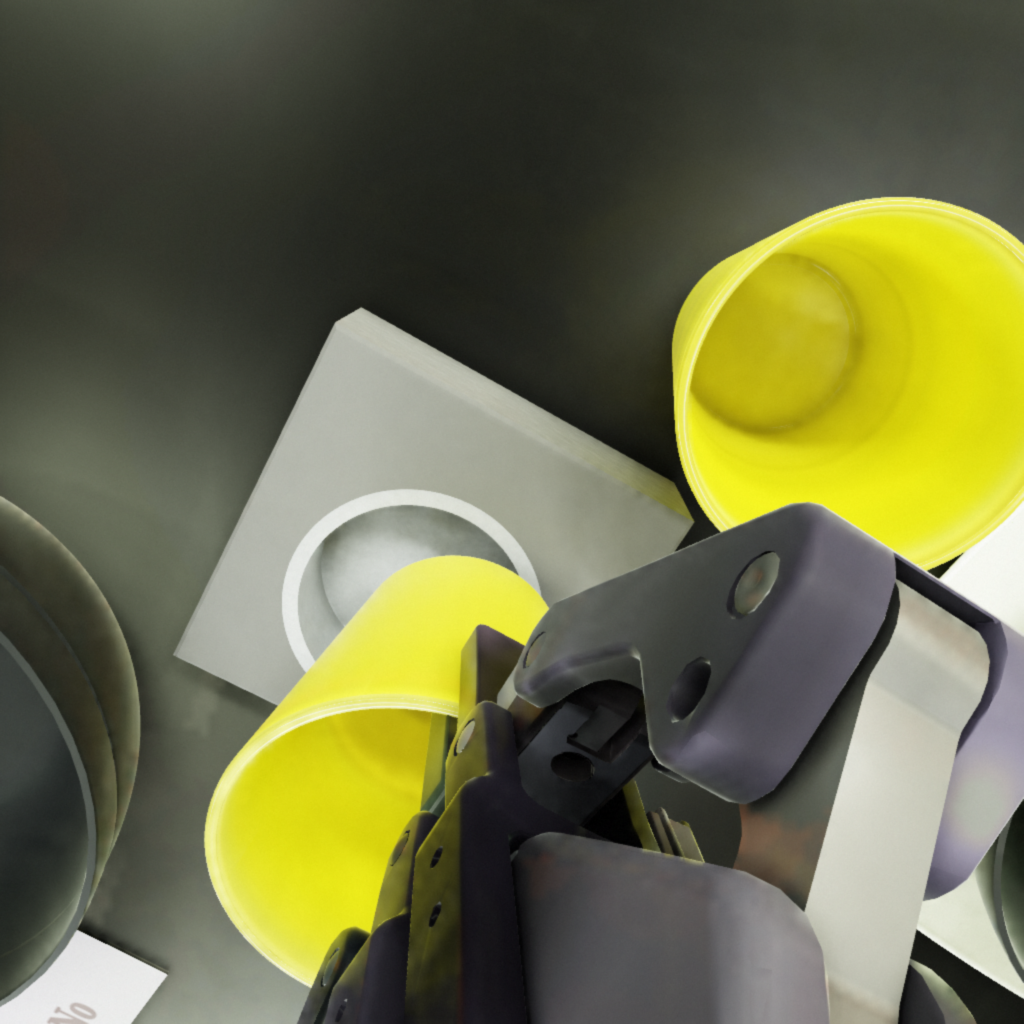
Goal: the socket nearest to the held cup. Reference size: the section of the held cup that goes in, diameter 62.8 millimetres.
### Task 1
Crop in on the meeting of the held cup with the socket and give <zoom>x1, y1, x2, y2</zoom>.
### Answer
<zoom>120, 370, 650, 900</zoom>
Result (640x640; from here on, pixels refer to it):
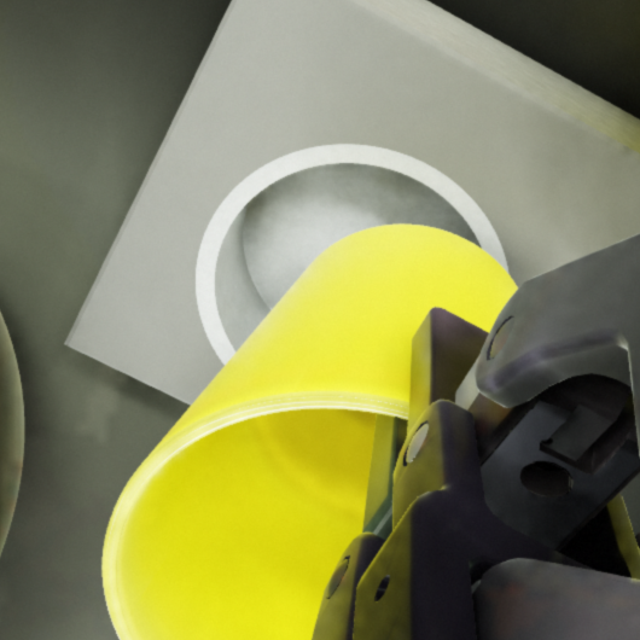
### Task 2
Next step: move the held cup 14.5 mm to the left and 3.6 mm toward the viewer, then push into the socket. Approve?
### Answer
No. Swing the held cup's back end 4 deg toward the viewer, pivoting on its leading end. Then make that move, and slide it straight in.
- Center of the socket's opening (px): [352, 294]
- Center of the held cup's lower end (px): [410, 330]
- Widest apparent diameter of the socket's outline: 278 px
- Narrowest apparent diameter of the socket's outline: 250 px
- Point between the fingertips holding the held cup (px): [465, 384]
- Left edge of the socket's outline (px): [215, 264]
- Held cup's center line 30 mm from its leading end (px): [392, 407]
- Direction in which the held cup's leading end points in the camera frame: [0.07, -0.38, 0.92]
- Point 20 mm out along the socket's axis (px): [340, 335]
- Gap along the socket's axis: 3.9 mm
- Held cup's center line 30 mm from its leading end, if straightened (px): [398, 399]
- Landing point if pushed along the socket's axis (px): [411, 322]
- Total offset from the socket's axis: 15.0 mm
